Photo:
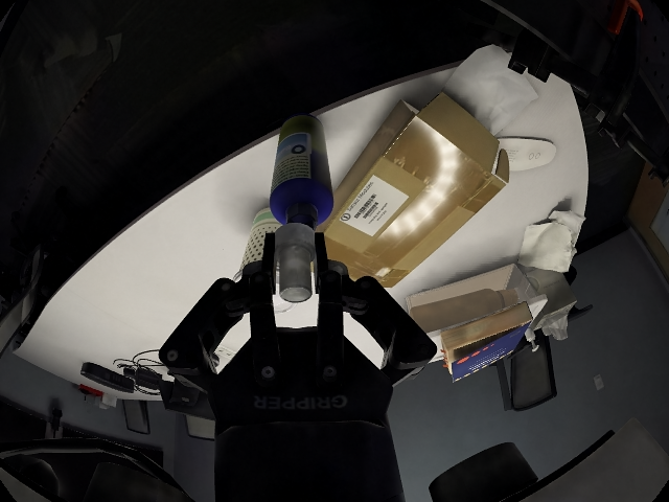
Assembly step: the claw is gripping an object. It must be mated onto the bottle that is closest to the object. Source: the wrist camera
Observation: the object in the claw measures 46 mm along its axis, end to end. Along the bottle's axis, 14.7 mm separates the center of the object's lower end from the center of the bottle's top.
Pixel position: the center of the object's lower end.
(294, 237)
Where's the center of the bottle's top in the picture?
(301, 225)
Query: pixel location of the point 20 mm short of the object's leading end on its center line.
(295, 260)
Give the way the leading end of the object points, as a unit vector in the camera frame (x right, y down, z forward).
[-0.10, -0.76, 0.64]
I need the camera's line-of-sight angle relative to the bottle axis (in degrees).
44 degrees
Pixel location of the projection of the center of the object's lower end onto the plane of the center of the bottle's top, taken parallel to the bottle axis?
(294, 222)
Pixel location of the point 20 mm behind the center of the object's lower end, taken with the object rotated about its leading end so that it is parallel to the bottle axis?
(294, 260)
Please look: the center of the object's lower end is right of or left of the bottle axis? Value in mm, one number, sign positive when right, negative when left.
-5
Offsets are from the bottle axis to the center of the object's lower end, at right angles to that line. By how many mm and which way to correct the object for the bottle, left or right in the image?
5 mm right
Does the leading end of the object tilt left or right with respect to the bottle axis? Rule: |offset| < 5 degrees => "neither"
neither
